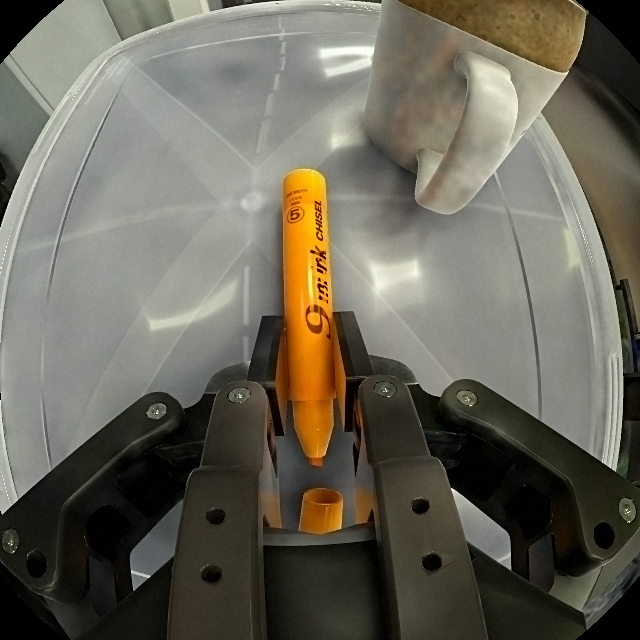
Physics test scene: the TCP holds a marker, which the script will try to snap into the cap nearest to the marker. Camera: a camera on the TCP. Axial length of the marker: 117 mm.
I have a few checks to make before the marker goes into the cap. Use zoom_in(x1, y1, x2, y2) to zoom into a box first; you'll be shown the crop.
zoom_in(200, 370, 400, 570)
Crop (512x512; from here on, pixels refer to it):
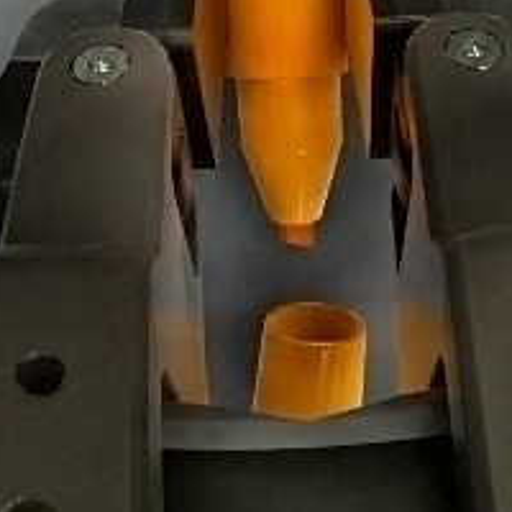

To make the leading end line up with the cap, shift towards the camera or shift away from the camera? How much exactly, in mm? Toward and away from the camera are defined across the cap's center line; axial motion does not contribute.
Away, 8.2 mm

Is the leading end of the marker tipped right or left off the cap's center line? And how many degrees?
Right, 7°
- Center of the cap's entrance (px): (315, 322)
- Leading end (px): (300, 250)
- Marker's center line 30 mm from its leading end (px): (289, 44)
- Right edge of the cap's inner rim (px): (359, 325)
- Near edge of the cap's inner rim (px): (314, 342)
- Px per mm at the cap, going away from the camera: 2.7
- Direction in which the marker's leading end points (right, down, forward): [0.05, 0.98, -0.19]
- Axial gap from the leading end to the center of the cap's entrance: 16.0 mm
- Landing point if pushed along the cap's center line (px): (292, 344)
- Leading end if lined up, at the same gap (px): (324, 233)
